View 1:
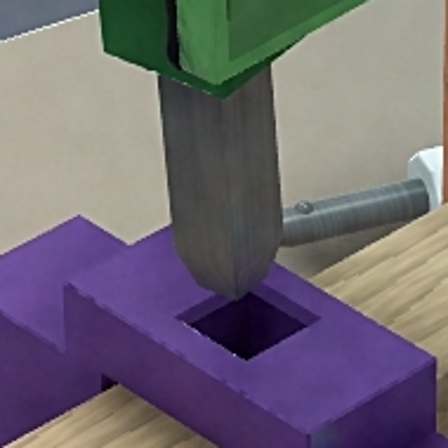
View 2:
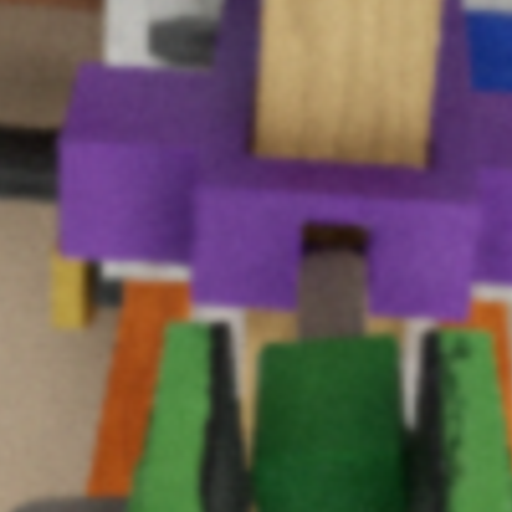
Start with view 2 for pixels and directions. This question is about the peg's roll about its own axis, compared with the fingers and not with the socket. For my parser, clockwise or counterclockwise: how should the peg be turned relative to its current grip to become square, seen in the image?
clockwise
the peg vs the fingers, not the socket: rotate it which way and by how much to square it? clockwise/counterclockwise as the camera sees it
clockwise, 7.3°
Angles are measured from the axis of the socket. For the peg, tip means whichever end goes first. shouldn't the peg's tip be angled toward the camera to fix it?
yes
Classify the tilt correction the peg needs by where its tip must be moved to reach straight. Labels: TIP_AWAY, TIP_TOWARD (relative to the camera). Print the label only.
TIP_TOWARD
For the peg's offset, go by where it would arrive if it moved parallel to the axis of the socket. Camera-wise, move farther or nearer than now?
Farther
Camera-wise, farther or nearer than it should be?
Nearer
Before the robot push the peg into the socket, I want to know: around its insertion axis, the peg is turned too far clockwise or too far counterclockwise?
Too far counterclockwise
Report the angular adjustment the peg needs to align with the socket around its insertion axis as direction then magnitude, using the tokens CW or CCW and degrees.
CW 9.0
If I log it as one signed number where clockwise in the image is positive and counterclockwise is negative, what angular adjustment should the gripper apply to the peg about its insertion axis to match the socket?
9.0°
